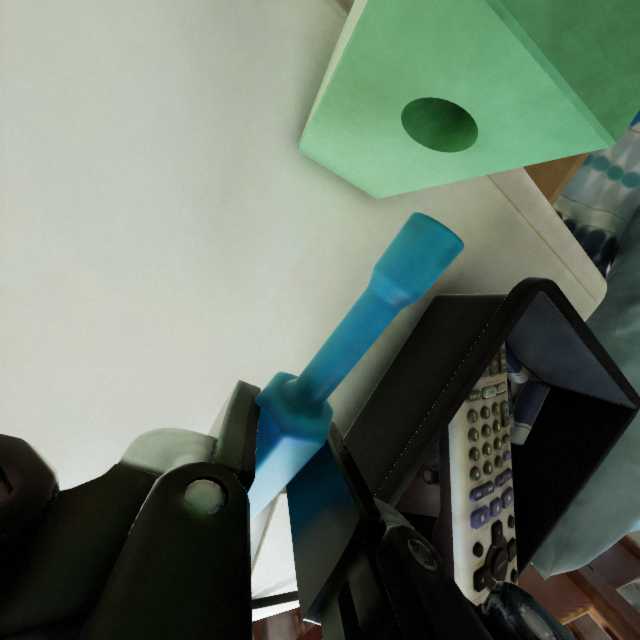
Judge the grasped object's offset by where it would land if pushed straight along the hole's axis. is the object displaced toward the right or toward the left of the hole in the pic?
toward the right
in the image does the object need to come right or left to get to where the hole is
left
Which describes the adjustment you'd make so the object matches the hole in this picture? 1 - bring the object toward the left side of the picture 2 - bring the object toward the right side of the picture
1
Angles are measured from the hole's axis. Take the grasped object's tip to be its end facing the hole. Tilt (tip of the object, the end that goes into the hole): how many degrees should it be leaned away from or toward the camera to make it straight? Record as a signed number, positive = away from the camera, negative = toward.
4°
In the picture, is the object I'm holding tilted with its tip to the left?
No
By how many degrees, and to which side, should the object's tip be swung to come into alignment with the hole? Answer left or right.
11 degrees, left
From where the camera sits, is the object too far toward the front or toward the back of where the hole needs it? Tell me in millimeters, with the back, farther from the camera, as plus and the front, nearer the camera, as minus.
-1.6 mm
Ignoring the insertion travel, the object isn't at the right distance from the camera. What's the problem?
It's too close to the camera.
